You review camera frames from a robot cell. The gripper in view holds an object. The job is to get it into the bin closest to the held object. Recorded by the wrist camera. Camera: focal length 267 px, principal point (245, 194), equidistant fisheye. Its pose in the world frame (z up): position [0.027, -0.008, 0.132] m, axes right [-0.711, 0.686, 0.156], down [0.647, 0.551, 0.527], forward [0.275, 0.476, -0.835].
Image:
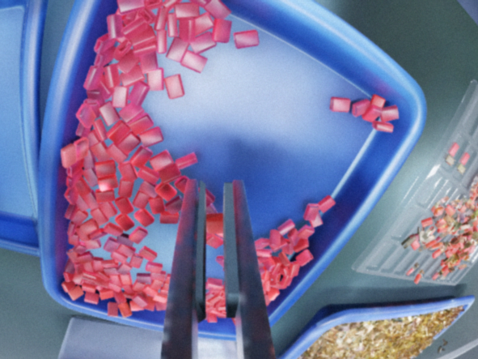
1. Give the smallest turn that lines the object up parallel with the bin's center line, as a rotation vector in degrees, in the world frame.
[14, -21, 0]
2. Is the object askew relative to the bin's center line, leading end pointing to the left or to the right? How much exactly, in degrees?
Right, 5°
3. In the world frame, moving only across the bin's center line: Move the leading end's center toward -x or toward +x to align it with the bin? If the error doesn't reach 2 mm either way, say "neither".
+x
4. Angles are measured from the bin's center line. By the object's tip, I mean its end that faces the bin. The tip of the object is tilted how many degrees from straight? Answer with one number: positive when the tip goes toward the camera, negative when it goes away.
+24°
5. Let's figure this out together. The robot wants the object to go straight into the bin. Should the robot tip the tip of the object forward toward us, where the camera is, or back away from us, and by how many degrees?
Back away from us, 24 degrees.
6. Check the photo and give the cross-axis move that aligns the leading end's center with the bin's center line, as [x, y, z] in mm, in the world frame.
[19.1, 11.9, 0.0]
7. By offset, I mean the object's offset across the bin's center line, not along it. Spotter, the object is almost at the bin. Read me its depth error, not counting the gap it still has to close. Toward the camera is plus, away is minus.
+21.9 mm
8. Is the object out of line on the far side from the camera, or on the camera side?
On the camera side, 21.9 mm.
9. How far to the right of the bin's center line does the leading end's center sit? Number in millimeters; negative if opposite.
5.2
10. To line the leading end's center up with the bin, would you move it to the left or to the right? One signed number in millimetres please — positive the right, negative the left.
-5.2
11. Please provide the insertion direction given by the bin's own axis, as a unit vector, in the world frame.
[0.00, 0.00, -1.00]
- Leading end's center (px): (215, 218)
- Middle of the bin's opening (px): (205, 225)
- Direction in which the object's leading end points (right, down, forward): [-0.05, -0.83, 0.55]
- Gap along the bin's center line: 23.3 mm
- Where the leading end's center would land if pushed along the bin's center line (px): (212, 190)
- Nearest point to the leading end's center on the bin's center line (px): (207, 256)
